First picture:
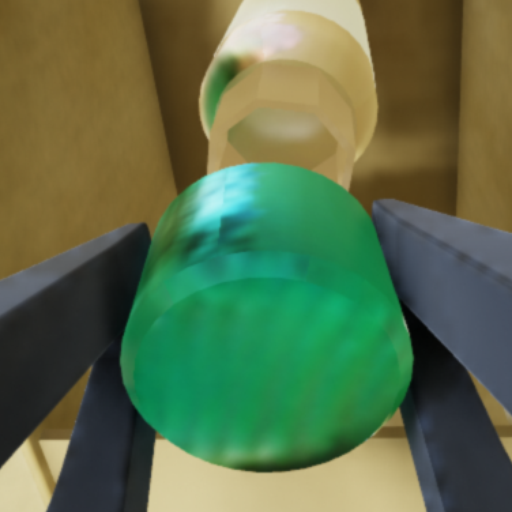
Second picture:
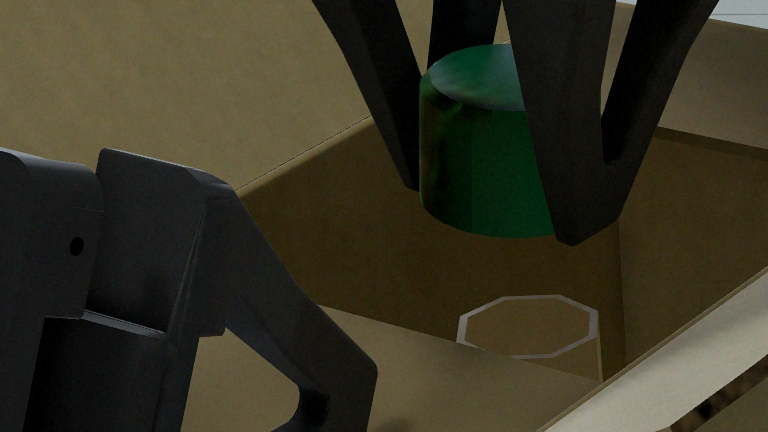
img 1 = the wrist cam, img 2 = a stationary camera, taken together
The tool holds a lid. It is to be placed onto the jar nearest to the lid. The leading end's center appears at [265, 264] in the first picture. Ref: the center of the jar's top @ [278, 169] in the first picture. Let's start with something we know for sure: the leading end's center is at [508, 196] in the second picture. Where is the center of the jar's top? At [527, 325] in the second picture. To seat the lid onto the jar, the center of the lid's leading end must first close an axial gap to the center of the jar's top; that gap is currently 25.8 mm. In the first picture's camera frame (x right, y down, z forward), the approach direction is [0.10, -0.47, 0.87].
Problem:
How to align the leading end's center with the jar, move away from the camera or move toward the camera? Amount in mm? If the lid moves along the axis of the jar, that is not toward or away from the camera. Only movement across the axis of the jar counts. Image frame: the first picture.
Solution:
toward, 1.9 mm
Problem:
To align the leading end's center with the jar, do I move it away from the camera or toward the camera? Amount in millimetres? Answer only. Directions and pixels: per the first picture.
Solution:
toward, 1.9 mm
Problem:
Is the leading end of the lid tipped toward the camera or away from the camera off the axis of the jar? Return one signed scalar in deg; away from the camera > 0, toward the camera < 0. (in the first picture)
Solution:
+2.1
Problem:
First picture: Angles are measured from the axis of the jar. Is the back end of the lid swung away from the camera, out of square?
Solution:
No
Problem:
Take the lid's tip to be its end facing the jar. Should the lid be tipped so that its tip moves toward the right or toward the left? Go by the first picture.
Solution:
Its tip should move toward the right.
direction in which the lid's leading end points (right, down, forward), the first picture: [0.01, -0.45, 0.89]
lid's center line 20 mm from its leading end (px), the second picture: [511, 92]
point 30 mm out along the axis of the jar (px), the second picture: [516, 171]
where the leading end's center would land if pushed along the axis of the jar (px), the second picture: [518, 328]
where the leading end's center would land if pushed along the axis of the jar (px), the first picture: [276, 179]
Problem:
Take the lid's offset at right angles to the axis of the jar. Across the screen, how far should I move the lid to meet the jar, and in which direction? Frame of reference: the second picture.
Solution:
1.6 mm to the right
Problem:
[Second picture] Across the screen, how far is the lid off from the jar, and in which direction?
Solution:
1.6 mm to the left
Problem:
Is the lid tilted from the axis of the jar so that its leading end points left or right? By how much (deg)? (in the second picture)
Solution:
left, 5.0 degrees
